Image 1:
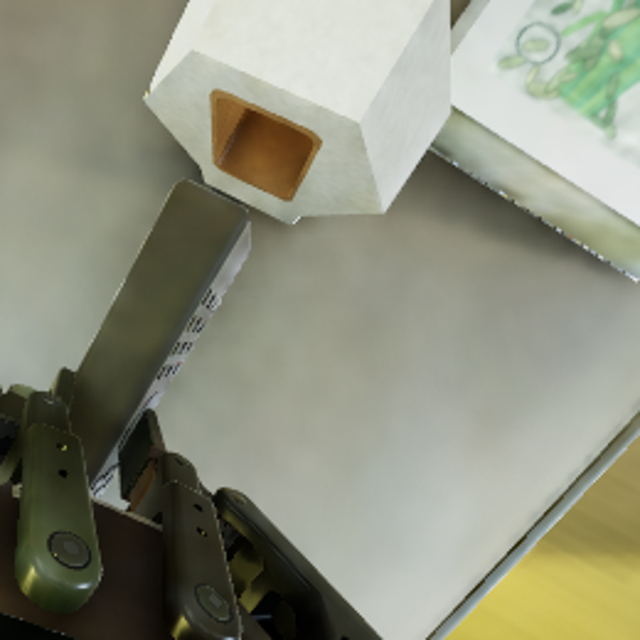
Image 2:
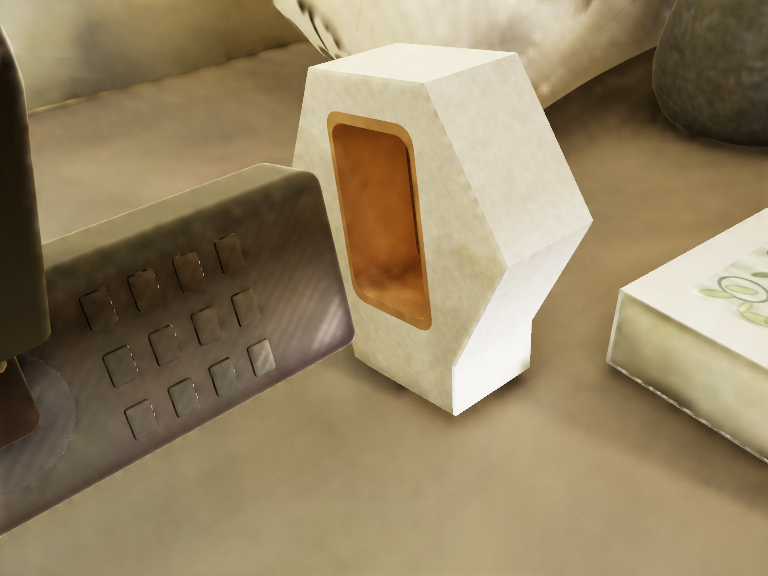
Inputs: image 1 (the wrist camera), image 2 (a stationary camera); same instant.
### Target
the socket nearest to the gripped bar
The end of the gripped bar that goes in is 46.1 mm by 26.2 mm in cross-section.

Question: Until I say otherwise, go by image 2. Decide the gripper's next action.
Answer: Twist the gripped bar 5 degrees clockwise, as seen from its rear end. Then slide it straight in.

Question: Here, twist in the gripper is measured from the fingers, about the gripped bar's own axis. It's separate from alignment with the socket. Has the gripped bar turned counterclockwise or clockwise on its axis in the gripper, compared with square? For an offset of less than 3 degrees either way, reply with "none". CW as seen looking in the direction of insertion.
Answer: Counterclockwise

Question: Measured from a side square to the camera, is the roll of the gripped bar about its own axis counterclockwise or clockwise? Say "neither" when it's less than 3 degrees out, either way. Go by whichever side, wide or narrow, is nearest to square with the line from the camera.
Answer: Clockwise
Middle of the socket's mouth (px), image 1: x=257, y=155
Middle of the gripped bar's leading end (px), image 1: x=221, y=212
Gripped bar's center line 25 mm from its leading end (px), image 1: x=184, y=278
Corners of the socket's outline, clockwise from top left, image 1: x=215, y=92, x=317, y=139, x=287, y=199, x=216, y=165
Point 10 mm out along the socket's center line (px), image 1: x=240, y=184
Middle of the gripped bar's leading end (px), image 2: x=315, y=250
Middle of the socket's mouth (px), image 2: x=379, y=222
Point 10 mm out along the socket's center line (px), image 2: x=349, y=235
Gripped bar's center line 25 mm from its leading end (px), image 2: x=228, y=289
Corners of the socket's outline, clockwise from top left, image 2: x=329, y=120, x=407, y=137, x=427, y=324, x=356, y=290
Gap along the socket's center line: 20.1 mm
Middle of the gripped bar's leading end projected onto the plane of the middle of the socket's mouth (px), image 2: x=376, y=223
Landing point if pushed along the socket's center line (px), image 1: x=254, y=154
